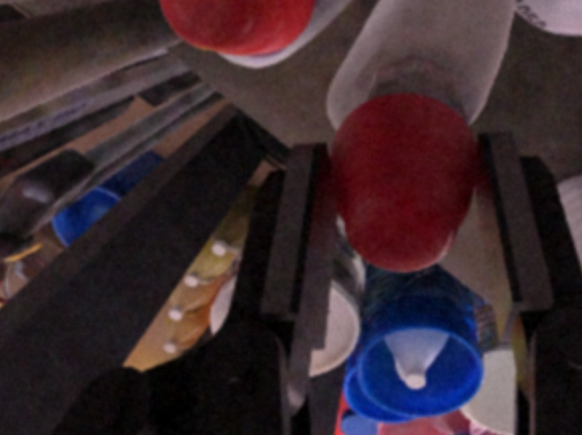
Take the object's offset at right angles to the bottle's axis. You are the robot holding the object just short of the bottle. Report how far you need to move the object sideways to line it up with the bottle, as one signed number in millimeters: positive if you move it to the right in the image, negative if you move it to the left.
+1.6 mm

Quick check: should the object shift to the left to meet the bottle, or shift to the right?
It should shift to the right.

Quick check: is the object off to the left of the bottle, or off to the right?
It's off to the left.

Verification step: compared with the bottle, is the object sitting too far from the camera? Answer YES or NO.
YES

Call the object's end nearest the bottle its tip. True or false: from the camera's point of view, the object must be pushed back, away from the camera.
False

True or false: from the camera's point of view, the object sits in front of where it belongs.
False
